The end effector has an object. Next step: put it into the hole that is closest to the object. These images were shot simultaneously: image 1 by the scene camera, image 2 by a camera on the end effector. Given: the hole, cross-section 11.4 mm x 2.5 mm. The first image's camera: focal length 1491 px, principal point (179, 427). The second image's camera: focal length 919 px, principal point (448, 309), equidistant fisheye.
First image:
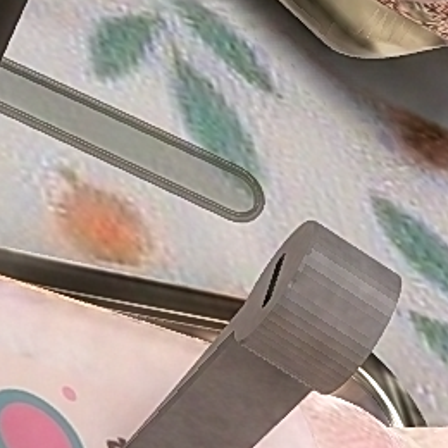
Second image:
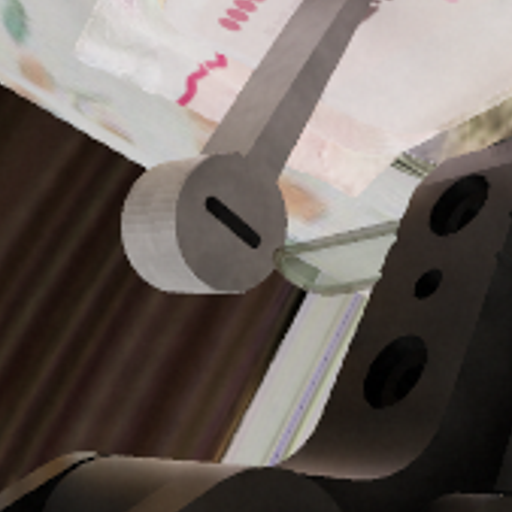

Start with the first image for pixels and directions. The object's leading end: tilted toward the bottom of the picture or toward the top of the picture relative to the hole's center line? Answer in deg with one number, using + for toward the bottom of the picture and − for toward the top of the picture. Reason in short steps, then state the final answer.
Leading end at (263, 206)
30 mm back along its center line: (71, 120)
If it were straight, that would be at (86, 91)
The difference has a component of 31.7 px toward the bottom of the picture
At about 7.22 px/mm, that's 31.7 / 7.22 = 4.4 mm
Its rear end leans asin(4.4 / 30) = 8° that way, so its leading end points toward the top of the picture
Final answer: -8
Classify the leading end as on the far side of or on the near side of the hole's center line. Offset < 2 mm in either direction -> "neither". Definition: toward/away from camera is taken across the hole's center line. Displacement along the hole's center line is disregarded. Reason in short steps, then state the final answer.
The first image: leading end at (263, 206), hole at (273, 280)
The second image: leading end at (286, 276), hole at (233, 222)
Let g be the gap along the axis, d the offset away from the first image's camera, and s the offset downward in the first image
s ≈ -8.1 mm
In the first image it looks 6.9 mm out along the axis: 0.98 g + 0.2 d = 6.9
In the second image it looks 7.1 mm out along the axis: 0.59 g + 0.81 d = 7.1
Solving: g = 6.2 mm, d = 4.3 mm
Final answer: far side
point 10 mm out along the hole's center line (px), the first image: (215, 243)
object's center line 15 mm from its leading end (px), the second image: (355, 260)
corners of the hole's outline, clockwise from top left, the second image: (210, 192), (263, 237), (256, 251), (202, 206)
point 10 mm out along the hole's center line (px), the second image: (276, 219)
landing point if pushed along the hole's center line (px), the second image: (260, 275)
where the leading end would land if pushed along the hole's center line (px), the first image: (299, 229)
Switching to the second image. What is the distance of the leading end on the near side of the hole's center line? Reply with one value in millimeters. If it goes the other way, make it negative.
-4.6
